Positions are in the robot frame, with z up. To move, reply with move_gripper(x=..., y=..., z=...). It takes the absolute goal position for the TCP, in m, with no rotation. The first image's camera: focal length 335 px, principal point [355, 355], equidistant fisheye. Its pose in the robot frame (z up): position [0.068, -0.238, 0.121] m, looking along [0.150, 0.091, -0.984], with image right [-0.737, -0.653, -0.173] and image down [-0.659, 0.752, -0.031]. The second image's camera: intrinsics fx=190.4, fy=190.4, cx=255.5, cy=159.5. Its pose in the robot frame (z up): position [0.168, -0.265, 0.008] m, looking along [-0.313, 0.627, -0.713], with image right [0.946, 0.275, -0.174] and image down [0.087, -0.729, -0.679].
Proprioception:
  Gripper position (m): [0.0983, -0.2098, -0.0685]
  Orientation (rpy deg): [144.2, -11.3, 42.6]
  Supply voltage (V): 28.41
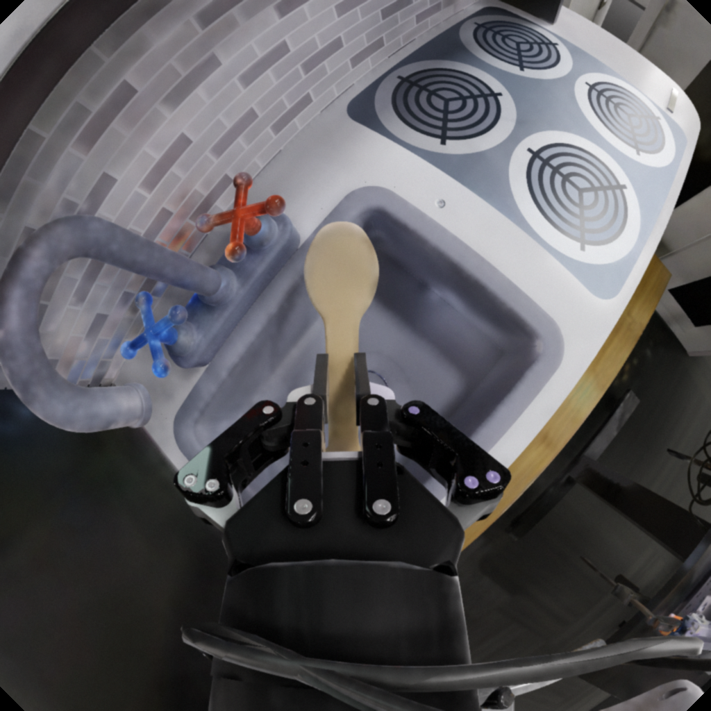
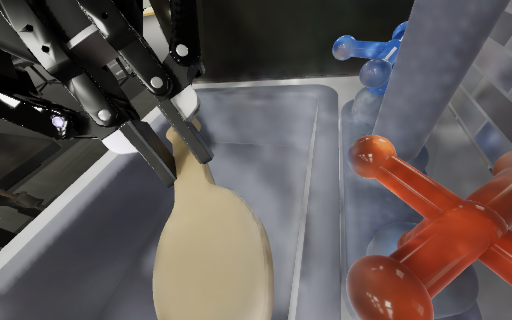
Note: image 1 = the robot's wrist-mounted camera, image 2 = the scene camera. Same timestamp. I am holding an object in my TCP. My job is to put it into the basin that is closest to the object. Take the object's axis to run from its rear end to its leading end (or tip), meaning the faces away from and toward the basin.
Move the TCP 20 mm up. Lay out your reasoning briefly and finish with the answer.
Now at [0.0983, -0.2098, -0.0685]
Move by [0.0000, 0.0000, 0.0200]
x: 0.0983 + 0.0000 = 0.0983
y: -0.2098 + 0.0000 = -0.2098
z: -0.0685 + 0.0200 = -0.0485
So: move_gripper(x=0.0983, y=-0.2098, z=-0.0485)
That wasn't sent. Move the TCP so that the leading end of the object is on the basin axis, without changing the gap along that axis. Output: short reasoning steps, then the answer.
Now at [0.0983, -0.2098, -0.0685]
Move by [-0.0141, 0.0210, 0.0000]
x: 0.0983 - 0.0141 = 0.0842
y: -0.2098 + 0.0210 = -0.1888
z: -0.0685 + 0.0000 = -0.0685
So: move_gripper(x=0.0842, y=-0.1888, z=-0.0685)
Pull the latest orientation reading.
[144.2, -11.3, 42.6]
